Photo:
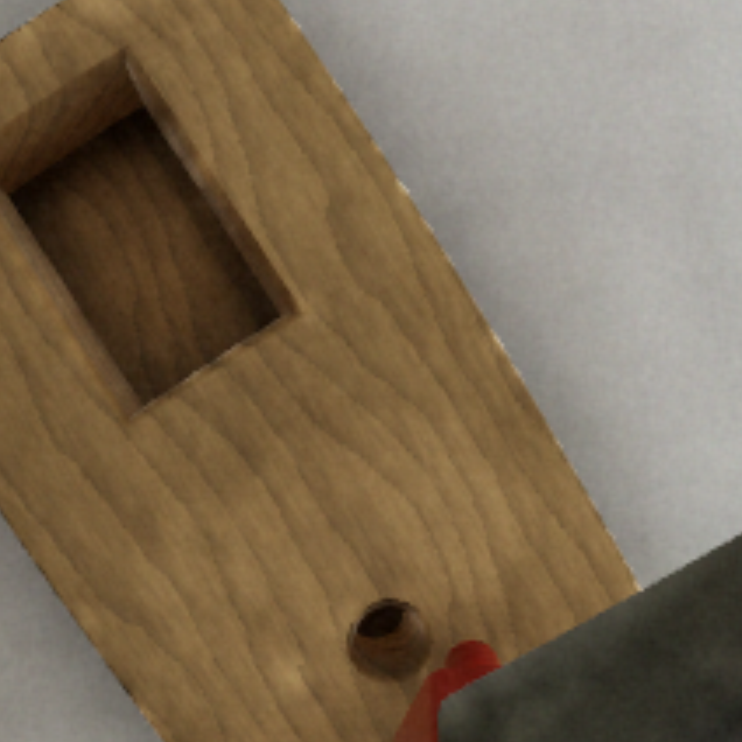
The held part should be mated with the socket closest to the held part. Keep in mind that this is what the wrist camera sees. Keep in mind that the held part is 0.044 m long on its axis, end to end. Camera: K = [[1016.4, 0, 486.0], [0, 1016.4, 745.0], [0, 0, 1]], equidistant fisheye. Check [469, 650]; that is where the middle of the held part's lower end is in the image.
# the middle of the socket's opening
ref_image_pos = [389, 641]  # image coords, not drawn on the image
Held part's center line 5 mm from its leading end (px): [471, 666]
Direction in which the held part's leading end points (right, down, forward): [-0.07, -0.49, 0.87]
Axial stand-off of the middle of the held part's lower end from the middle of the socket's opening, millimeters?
Hard to tell from nearly end-on: about 0 to 7 mm. A side view would settle it.
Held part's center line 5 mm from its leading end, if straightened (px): [476, 659]
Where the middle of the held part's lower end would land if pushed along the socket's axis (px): [467, 647]
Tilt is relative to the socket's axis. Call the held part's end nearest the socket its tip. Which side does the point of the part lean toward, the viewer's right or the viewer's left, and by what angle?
The viewer's right, 7°
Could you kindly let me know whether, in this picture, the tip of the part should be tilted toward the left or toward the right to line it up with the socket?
The tip should be tilted toward the left.
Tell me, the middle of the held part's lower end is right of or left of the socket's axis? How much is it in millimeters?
Right, 10.0 mm
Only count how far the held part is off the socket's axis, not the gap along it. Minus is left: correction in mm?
-10.0 mm
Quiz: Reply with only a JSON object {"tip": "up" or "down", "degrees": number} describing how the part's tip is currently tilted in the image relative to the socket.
{"tip": "up", "degrees": 11}
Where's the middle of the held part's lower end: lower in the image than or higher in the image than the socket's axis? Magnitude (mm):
Lower, 1.1 mm
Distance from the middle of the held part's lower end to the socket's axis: 10.1 mm
